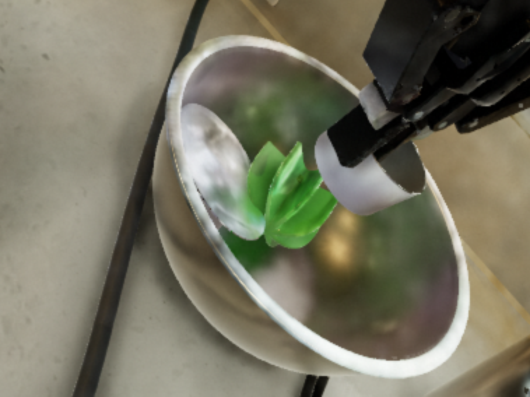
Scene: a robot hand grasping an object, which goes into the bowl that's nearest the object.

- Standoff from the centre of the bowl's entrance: 8.3 mm
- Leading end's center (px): (344, 174)
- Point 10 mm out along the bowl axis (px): (347, 170)
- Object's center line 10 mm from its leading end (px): (359, 165)
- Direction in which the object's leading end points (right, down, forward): [-0.74, 0.54, 0.41]
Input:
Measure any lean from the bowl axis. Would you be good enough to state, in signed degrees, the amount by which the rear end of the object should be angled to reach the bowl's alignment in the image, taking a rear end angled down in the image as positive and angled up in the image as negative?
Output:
-7°
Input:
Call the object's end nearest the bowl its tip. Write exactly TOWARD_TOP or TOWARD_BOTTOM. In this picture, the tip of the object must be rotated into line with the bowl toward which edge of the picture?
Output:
TOWARD_BOTTOM
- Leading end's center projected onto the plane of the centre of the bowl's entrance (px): (333, 183)
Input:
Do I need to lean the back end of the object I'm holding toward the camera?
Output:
Yes.
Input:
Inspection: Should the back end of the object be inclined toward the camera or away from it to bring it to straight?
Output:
The back end should be inclined 4° toward the camera.
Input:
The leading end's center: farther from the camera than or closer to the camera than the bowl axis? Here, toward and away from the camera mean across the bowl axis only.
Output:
Closer
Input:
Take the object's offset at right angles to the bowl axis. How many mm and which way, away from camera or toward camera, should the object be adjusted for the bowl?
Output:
2.1 mm away from the camera.
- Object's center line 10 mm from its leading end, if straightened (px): (357, 163)
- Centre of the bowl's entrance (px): (334, 180)
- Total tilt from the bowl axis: 8°
